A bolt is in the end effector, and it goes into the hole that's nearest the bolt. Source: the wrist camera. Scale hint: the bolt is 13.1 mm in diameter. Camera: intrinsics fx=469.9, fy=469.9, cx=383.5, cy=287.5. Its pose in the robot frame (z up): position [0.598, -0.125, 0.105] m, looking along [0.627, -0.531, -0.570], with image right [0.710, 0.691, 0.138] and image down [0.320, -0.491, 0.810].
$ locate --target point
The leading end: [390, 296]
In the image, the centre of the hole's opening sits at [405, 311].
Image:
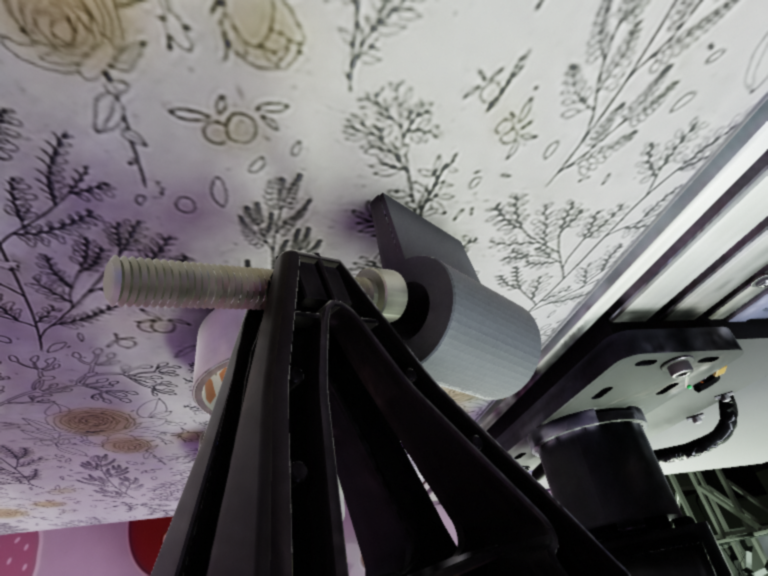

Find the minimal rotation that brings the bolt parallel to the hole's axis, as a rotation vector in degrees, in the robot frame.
[0, -15, -5]
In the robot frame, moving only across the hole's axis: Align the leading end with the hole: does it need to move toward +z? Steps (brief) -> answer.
Move toward the bottom of the picture ≈ 1.9 mm, along [0.00, -0.72, 0.70]
Move further from the camera ≈ -2.6 mm, along [0.00, -0.70, -0.72]
z: 1.9 × 0.7 + -2.6 × -0.72 = 3.2 mm
So: yes
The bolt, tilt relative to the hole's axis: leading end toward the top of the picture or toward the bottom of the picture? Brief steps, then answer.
Leading end at [390, 296]
50 mm back along its center line: [191, 284]
If it were straight, that would be at [199, 212]
The difference has a component of 68.9 px toward the bottom of the picture
At about 5.57 px/mm, that's 68.9 / 5.57 = 12.4 mm
Its rear end leans asin(12.4 / 50) = 14° that way, so its leading end points toward the top of the picture
So: up
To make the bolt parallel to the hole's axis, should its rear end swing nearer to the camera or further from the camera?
further
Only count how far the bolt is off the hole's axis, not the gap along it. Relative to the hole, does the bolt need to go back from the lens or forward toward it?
Forward toward the lens, 2.6 mm.
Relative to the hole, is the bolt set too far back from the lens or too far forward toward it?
Too far back from the lens, 2.6 mm.
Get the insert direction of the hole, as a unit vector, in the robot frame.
[1.00, 0.00, 0.00]
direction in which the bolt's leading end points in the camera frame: [0.71, 0.05, 0.70]
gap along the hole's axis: 4.4 mm
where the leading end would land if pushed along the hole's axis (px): [402, 301]
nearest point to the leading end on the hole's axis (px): [393, 306]
